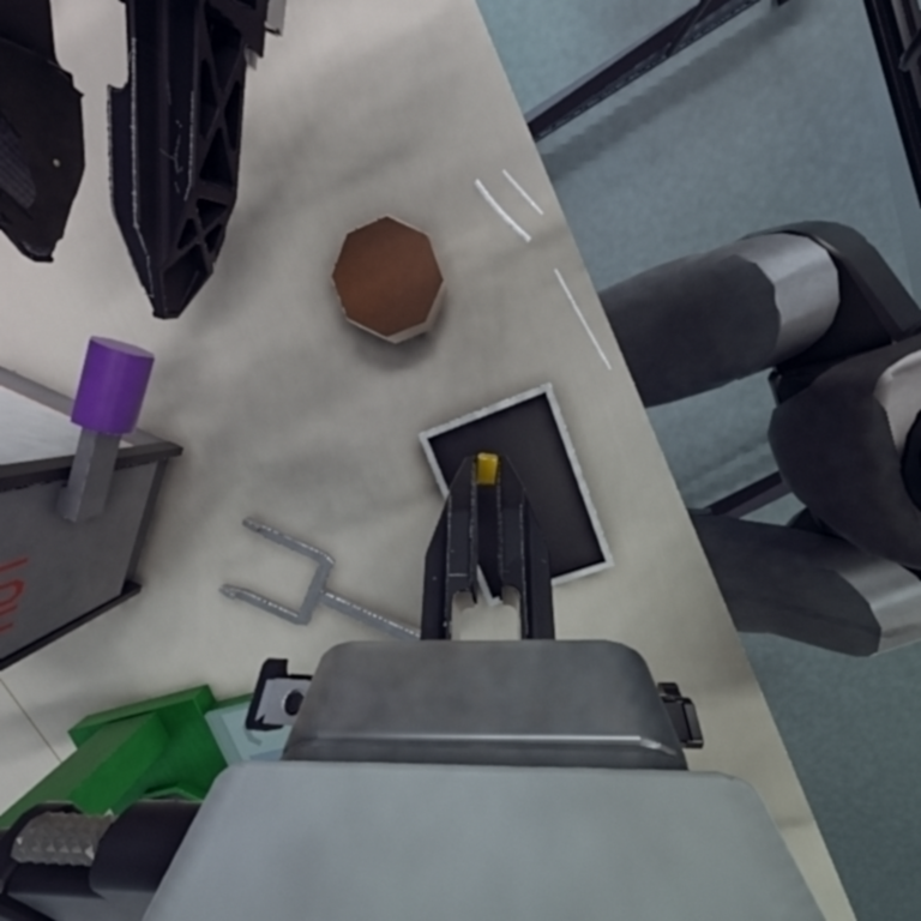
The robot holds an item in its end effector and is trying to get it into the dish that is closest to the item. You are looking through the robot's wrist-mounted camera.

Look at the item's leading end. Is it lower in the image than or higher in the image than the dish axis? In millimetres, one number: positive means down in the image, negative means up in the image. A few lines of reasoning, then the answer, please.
Leading end at (486, 467), dish at (517, 501)
Gap along the axis ≈ 20.6 mm
Pushed straight in, it lands at (486, 458)
Its miss has a component of 41.8 px up in the image
Scale that way ≈ 2.09 px/mm
Offset = 41.8 / 2.09 = 20.0 mm
=> -20.0

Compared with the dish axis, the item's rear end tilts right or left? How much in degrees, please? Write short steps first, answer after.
Leading end at (486, 467)
10 mm back along its center line: (486, 472)
If it were straight, that would be at (487, 472)
The difference has a component of 0.5 px left
At about 2.63 px/mm, that's 0.5 / 2.63 = 0.2 mm
Its rear end leans asin(0.2 / 10) = 1° that way, so its leading end points right
=> left, 1°

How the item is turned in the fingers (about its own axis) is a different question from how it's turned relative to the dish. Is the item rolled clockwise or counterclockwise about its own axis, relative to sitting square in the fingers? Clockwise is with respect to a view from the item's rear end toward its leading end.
clockwise

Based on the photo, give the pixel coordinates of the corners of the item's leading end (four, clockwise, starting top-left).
(478, 452), (498, 455), (495, 481), (475, 478)

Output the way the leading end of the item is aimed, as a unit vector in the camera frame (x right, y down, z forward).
[0.08, -0.19, 0.98]

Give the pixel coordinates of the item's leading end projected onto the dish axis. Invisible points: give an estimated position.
(521, 514)
